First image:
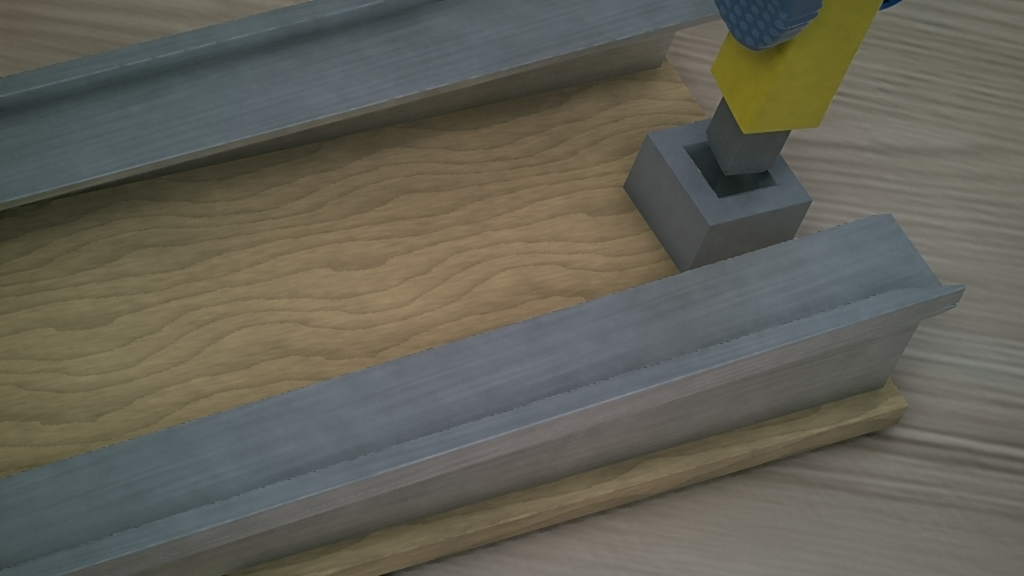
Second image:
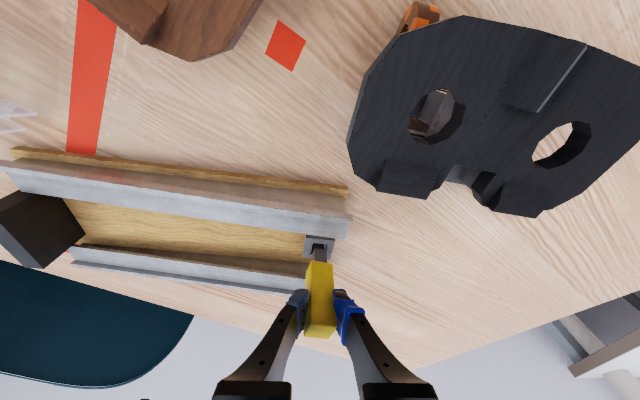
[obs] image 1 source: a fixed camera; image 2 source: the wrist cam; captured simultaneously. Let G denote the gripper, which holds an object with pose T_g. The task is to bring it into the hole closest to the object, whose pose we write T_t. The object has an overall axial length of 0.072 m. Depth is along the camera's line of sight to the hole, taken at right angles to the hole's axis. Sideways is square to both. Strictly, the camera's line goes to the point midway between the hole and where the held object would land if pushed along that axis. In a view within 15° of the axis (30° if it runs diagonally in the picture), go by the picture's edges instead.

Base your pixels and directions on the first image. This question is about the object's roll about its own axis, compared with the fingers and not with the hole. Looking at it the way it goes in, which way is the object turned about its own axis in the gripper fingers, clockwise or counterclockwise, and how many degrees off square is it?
14° clockwise

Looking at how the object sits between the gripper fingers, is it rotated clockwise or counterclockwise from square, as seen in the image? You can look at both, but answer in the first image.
Clockwise

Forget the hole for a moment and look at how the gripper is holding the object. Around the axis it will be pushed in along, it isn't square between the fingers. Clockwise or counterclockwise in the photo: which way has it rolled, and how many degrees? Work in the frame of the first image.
clockwise, 14 degrees

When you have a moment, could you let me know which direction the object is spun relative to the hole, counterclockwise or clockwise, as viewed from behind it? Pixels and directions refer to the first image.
Clockwise

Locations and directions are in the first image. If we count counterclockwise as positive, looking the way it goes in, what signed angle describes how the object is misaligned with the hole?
-8°
